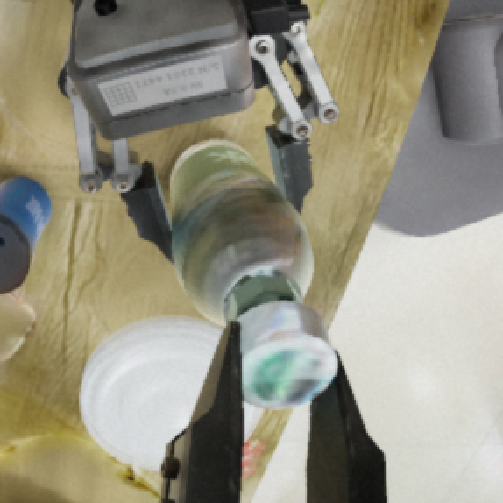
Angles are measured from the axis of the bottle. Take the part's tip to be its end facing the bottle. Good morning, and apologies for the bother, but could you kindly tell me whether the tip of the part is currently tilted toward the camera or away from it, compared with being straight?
Toward

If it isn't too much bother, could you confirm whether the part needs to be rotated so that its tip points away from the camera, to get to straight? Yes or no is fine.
Yes

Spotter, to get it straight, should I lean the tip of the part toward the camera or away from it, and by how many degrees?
Away from the camera, 9°

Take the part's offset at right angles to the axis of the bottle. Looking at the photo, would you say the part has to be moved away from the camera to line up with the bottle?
Yes

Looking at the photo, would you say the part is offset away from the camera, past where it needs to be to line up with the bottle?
No

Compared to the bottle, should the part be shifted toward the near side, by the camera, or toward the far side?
Toward the far side, 3.1 mm.

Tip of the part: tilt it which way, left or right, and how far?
7° to the left

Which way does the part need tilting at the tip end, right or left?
Left
